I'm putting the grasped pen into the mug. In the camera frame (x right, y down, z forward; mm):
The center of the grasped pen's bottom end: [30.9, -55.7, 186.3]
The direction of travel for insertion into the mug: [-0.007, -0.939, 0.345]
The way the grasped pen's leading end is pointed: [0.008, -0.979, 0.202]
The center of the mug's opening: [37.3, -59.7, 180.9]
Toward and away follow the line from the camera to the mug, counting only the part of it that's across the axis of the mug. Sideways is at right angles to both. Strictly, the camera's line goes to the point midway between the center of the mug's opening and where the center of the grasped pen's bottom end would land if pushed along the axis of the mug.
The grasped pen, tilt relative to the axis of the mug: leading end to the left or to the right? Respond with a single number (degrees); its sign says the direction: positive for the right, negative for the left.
3

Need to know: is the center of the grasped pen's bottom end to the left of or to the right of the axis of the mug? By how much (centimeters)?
0.8 cm left

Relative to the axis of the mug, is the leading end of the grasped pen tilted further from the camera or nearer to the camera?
Nearer

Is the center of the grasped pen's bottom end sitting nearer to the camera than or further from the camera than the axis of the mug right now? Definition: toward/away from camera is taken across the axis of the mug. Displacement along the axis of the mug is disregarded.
Further
